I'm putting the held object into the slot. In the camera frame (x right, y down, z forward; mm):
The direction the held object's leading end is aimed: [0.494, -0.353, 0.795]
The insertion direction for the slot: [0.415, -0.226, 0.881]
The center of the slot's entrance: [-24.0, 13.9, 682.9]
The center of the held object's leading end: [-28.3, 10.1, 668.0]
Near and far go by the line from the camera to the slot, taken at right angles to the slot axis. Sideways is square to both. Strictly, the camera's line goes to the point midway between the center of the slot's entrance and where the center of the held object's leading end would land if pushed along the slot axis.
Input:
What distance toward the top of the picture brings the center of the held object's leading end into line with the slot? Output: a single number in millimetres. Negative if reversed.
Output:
-5.4

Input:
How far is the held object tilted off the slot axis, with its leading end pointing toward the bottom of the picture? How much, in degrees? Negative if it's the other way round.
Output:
-4

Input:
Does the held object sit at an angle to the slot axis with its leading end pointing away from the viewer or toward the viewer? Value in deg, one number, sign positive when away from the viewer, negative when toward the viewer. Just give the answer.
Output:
-9

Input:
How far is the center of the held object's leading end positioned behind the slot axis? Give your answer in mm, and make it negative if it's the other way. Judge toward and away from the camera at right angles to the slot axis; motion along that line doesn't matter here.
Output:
-5.3
